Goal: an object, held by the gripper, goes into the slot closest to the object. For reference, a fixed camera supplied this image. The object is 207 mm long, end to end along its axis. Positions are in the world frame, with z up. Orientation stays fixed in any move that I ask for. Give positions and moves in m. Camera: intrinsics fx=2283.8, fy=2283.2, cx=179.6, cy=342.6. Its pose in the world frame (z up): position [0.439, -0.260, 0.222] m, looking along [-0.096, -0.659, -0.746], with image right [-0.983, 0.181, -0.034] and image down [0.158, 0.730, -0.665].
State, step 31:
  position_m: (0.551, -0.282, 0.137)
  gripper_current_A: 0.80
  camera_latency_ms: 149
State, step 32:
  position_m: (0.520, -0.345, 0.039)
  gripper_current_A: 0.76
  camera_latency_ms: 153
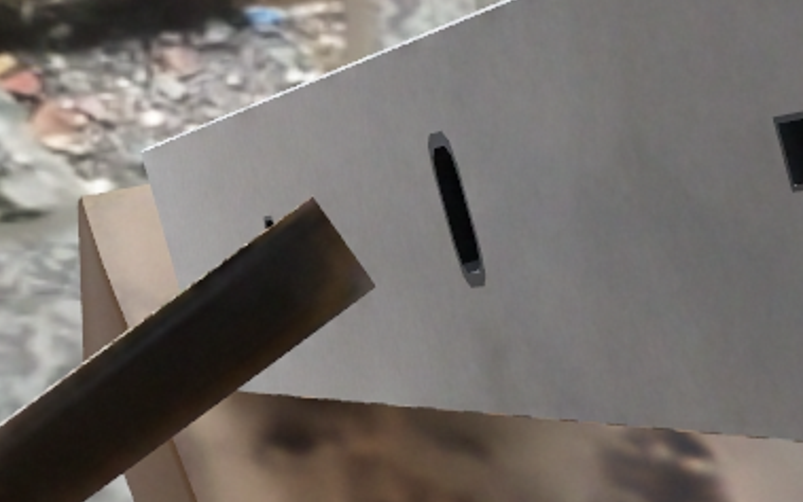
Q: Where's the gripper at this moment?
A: (0.520, -0.345, 0.039)

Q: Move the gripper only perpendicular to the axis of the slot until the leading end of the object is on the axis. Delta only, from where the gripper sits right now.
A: (0.000, 0.000, 0.000)

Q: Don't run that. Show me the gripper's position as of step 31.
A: (0.551, -0.282, 0.137)

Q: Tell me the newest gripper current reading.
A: 0.76 A
